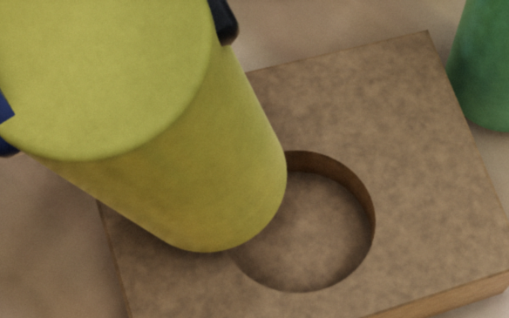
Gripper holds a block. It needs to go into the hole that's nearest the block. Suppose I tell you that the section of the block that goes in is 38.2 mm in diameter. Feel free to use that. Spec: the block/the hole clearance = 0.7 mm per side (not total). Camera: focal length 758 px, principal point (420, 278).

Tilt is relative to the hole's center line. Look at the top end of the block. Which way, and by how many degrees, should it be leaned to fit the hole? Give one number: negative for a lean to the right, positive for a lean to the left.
-9°
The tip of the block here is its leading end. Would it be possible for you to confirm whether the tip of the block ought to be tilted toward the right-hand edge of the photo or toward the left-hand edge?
It ought to be tilted toward the left-hand edge.
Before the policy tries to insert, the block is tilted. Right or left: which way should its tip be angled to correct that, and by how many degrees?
Left, 9 degrees
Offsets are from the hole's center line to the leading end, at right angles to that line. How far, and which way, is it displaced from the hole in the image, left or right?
20.3 mm left
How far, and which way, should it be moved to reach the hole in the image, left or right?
20.3 mm right
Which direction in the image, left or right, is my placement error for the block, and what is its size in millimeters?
Left, 20.3 mm
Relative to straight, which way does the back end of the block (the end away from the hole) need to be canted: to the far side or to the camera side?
Far side
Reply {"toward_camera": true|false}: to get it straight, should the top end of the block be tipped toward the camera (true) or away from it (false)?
{"toward_camera": false}
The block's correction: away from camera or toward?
Toward the camera.
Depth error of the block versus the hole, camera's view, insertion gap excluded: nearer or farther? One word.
farther
